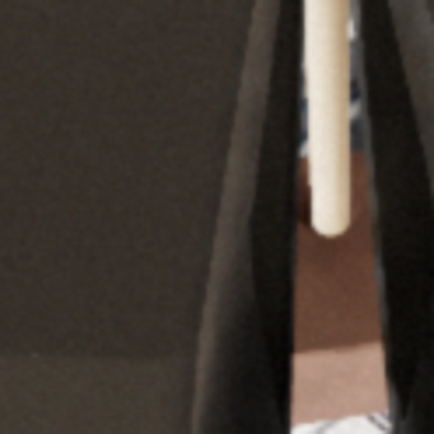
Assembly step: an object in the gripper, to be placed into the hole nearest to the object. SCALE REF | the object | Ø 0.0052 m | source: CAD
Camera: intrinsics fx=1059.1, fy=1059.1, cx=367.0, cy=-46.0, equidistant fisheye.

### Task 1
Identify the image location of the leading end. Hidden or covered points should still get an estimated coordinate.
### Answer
(330, 223)

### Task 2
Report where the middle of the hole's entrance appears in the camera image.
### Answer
(323, 202)

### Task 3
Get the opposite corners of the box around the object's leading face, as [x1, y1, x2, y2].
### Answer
[312, 208, 349, 237]

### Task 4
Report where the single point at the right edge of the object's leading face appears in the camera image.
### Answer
(349, 225)

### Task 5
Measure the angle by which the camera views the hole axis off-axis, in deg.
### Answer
38 deg

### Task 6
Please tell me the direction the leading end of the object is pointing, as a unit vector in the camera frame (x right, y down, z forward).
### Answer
[-0.01, 0.78, 0.62]

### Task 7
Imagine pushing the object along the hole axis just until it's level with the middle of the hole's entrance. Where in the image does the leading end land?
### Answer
(326, 241)

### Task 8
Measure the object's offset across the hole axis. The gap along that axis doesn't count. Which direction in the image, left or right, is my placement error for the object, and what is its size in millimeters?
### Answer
Right, 1.8 mm

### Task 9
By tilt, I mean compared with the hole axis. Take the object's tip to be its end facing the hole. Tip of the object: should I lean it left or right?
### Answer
Left.

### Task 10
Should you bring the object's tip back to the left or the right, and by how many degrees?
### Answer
The left, 9°

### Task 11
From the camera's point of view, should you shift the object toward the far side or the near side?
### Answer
The far side

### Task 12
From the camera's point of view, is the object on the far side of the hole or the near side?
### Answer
The near side
